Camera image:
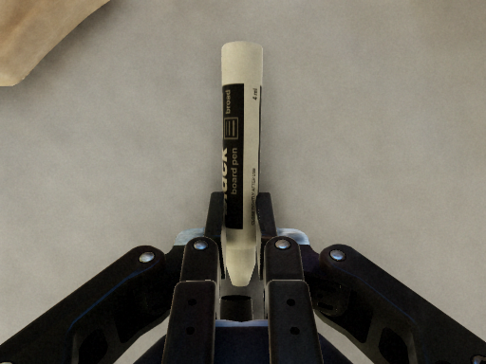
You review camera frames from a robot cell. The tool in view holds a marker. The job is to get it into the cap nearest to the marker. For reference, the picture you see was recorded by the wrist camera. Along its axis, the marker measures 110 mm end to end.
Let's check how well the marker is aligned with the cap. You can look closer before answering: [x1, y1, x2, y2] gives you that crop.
[190, 160, 340, 310]
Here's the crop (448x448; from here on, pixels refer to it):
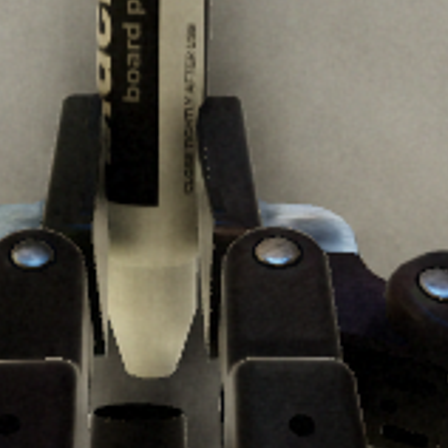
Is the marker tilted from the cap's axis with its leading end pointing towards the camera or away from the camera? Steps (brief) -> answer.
If it were straight, the marker would be seen about 82° from end-on
It's seen about 68° from end-on
Its back end leans 82 - 68 = 14° towards the camera, so its leading end points away from the camera
Answer: Away
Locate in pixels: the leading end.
(150, 368)
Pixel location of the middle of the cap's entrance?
(138, 413)
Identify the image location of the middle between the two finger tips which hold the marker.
(151, 145)
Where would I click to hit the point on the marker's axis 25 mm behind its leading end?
(151, 215)
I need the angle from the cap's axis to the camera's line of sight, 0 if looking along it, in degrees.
80°
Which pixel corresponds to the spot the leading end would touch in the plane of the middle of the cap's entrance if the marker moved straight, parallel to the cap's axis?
(150, 412)
